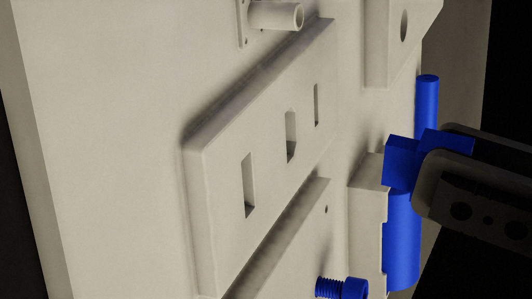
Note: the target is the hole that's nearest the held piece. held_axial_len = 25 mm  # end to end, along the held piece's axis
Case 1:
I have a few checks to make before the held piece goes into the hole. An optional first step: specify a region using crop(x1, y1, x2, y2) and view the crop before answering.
crop(240, 30, 460, 250)
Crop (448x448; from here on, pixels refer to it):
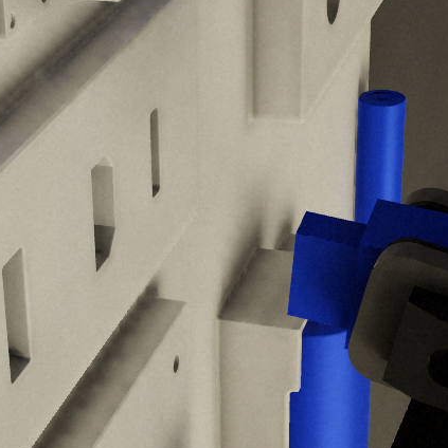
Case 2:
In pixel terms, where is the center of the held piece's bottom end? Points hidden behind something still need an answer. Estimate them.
(298, 259)
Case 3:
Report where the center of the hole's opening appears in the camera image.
(104, 209)
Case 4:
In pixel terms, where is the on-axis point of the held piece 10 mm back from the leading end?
(361, 274)
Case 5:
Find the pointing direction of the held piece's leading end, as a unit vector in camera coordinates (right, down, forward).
[-0.93, -0.22, 0.30]
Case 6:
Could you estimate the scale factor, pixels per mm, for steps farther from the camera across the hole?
2.0
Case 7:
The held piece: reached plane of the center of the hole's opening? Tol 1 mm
No
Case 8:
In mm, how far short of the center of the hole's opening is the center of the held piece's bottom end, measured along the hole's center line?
34.0 mm
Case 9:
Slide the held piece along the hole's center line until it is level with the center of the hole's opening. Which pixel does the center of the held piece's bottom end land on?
(95, 234)
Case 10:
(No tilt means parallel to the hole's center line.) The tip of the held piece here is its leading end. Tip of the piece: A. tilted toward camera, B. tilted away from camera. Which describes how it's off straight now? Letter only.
A
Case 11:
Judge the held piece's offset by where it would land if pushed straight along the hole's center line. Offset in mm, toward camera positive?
3.0 mm
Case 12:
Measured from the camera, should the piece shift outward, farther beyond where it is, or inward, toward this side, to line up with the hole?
Outward
